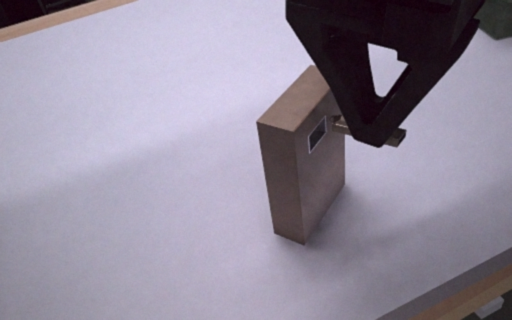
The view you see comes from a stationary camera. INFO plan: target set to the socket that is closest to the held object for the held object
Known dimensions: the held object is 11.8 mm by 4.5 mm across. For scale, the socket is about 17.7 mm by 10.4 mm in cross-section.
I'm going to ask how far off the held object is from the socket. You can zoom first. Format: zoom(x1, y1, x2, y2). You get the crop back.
zoom(250, 70, 400, 220)
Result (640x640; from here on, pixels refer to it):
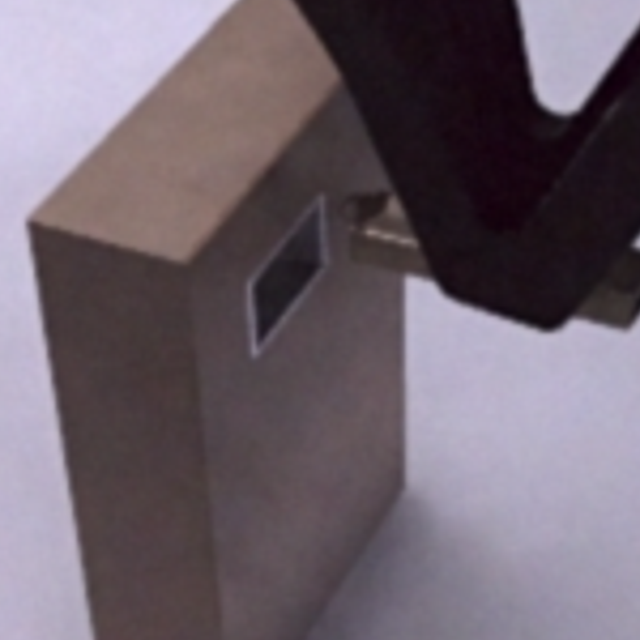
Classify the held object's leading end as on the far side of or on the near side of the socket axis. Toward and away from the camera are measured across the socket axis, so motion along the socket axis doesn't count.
far side
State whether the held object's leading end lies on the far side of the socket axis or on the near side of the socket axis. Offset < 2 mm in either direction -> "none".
far side
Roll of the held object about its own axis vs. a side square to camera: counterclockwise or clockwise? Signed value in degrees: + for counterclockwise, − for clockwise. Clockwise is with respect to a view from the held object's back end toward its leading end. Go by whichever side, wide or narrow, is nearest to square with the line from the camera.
30
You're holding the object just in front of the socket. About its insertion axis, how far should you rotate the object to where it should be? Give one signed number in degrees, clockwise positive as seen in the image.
-10°
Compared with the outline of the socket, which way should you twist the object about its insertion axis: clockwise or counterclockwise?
Twist it counterclockwise.
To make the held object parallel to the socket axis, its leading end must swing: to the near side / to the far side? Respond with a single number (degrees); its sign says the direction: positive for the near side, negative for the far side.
1
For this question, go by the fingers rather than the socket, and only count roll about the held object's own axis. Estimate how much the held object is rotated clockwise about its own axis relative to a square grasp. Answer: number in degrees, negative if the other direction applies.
11
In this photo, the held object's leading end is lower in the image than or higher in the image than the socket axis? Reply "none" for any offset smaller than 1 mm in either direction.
higher
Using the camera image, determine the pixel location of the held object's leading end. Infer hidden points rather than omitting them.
[341, 217]
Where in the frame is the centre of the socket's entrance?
[288, 274]
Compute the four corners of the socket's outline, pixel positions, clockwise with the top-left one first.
[320, 198], [323, 266], [256, 352], [251, 283]
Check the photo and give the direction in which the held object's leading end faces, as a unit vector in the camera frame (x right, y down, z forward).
[-0.83, -0.27, 0.49]
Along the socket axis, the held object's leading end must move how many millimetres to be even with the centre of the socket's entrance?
3 mm
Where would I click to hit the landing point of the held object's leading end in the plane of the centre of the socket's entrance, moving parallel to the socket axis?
[318, 211]
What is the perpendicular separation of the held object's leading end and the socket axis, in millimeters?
9
